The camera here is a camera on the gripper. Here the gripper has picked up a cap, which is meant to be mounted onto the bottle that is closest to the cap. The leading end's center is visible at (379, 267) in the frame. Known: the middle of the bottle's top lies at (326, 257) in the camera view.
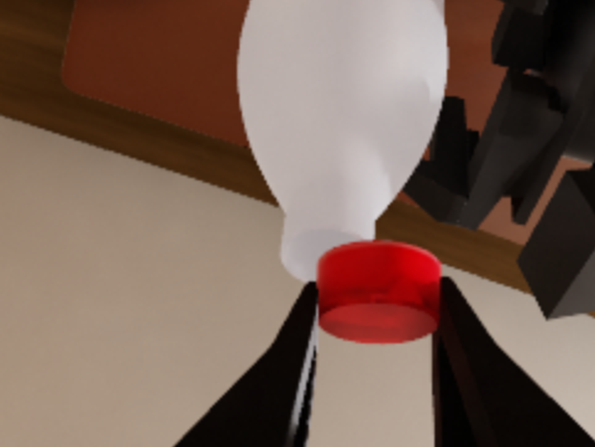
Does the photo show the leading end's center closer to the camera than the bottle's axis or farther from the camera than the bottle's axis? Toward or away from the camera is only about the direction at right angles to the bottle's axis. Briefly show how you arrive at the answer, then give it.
Leading end at (379, 267), bottle at (326, 257)
Gap along the axis ≈ 7.1 mm
Pushed straight on, it lands at (379, 246)
Its miss has a component of 14.1 px closer to the camera
Scale that way ≈ 2.52 px/mm
Offset = 14.1 / 2.52 = 5.6 mm
Answer: Closer

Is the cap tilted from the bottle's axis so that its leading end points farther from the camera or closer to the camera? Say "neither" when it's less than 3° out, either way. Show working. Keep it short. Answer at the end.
If it were straight, the cap would be seen about 50° from end-on
It's seen about 65° from end-on
Its rear end leans 65 - 50 = 15° farther from the camera, so its leading end points closer to the camera
Answer: Closer

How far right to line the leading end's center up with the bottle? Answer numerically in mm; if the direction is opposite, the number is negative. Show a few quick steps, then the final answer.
Leading end at (379, 267), bottle at (326, 257)
Gap along the axis ≈ 7.1 mm
Pushed straight on, it lands at (379, 246)
Its miss has a component of 52.0 px right
Scale that way ≈ 3.85 px/mm
Offset = 52.0 / 3.85 = 13.5 mm
Answer: -13.5
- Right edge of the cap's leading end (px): (440, 270)
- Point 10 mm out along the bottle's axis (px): (324, 287)
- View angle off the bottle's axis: 50°
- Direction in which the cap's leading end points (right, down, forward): [0.05, -0.91, 0.42]
